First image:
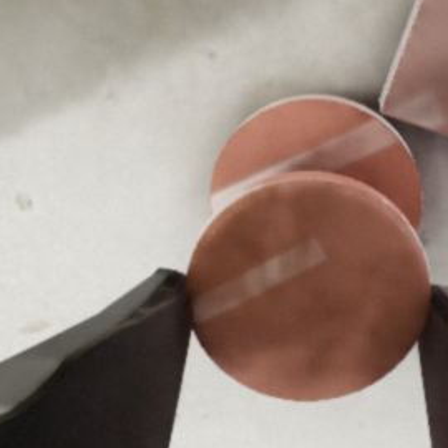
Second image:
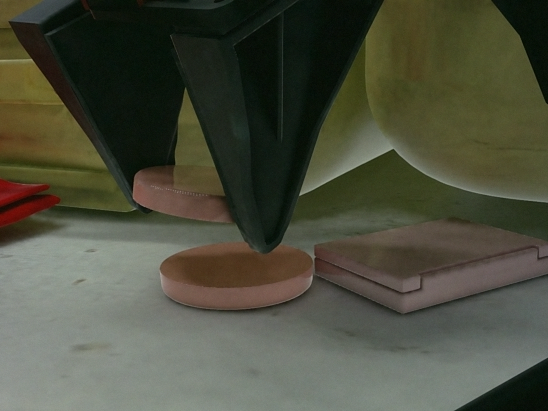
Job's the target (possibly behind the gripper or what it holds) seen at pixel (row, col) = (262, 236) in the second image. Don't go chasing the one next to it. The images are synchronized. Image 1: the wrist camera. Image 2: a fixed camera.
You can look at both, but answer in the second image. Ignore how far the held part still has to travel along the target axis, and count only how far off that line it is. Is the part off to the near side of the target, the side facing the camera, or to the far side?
near

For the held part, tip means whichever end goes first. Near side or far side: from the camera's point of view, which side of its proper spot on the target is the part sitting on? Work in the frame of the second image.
Near side

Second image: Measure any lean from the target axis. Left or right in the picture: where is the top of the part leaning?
Right

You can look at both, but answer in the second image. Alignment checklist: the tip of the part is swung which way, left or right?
left

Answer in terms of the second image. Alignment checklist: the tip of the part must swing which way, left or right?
right

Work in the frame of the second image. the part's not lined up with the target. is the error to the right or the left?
to the left

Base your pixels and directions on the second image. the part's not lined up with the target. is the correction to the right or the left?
to the right
